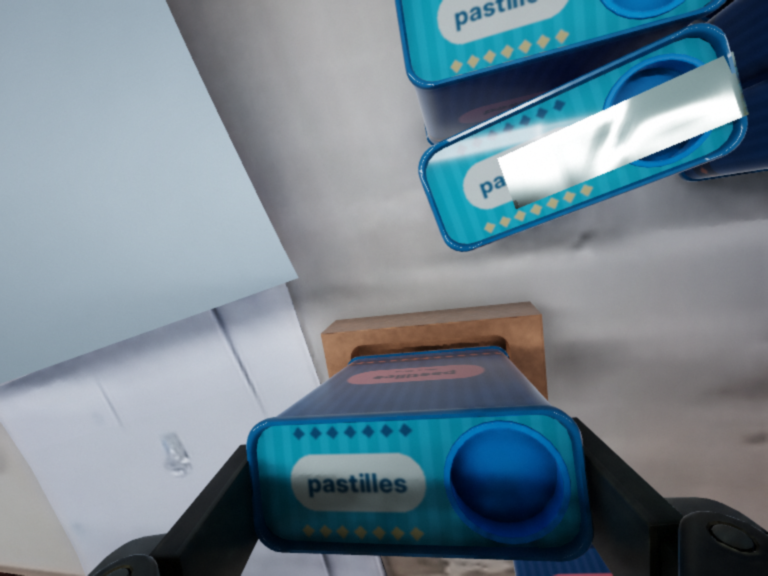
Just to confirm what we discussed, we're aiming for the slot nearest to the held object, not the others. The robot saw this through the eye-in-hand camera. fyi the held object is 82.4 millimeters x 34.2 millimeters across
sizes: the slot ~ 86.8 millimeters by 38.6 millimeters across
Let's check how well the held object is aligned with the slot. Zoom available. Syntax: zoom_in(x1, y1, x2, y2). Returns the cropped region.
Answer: zoom_in(250, 236, 590, 576)
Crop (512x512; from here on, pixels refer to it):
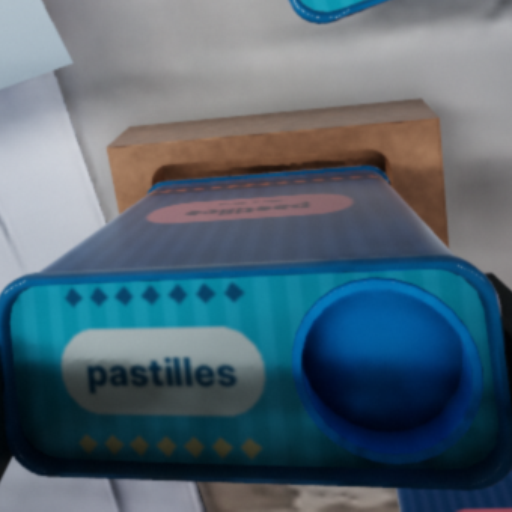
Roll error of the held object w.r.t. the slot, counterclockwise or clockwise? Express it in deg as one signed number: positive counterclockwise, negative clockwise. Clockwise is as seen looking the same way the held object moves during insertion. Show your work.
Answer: Across its leading end, its midline runs from [150, 230] to [394, 215]
Matched to the slot, that would run from [150, 230] to [394, 215]
So it's rolled about 0°
Final answer: 0
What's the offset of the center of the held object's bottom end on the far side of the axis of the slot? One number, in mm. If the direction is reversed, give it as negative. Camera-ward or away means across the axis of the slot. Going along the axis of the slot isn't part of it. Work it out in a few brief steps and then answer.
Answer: Leading end at [266, 223], slot at [269, 207]
Gap along the axis ≈ 14.2 mm
Pushed straight in, it lands at [269, 204]
Its miss has a component of 2.2 px toward the camera
Scale that way ≈ 2.53 px/mm
Offset = 2.2 / 2.53 = 0.9 mm
Final answer: -0.9
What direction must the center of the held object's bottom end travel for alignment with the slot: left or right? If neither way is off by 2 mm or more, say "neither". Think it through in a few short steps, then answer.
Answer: Leading end at [266, 223], slot at [269, 207]
Gap along the axis ≈ 14.2 mm
Pushed straight in, it lands at [269, 204]
Its miss has a component of 0.7 px left
Scale that way ≈ 2.78 px/mm
Offset = 0.7 / 2.78 = 0.3 mm
Final answer: neither
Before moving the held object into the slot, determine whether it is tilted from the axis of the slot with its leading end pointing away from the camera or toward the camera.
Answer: away
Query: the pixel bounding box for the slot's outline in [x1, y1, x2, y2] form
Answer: [148, 147, 399, 259]
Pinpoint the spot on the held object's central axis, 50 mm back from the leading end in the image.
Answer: [253, 277]
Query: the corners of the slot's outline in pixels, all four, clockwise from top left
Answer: [148, 166], [389, 147], [399, 250], [164, 259]
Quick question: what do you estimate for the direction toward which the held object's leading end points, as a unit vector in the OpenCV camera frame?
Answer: [0.19, 0.02, 0.98]
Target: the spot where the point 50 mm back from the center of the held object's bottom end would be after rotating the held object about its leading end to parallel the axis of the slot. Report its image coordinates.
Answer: [252, 320]
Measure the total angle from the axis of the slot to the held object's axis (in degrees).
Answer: 12°
